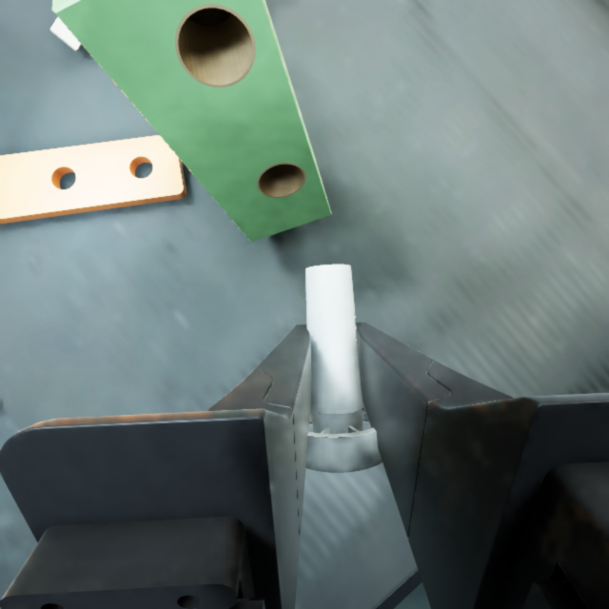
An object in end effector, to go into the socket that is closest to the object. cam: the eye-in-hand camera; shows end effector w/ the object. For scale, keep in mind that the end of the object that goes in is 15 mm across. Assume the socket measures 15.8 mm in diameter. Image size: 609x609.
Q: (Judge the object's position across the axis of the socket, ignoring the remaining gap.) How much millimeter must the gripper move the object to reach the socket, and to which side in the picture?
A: 7.4 mm to the left
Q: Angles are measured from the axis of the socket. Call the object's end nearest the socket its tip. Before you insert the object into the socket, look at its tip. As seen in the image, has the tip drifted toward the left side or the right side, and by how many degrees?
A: The right side, 11.4 degrees
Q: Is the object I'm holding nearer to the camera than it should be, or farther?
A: It's nearer than it should be.
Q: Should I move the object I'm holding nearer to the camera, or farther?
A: I should move it farther.
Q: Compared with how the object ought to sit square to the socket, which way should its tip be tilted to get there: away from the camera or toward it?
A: Away from the camera
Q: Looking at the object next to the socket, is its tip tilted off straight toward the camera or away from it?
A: Its tip is tilted off toward the camera.
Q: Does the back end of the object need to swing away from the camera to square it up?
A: No
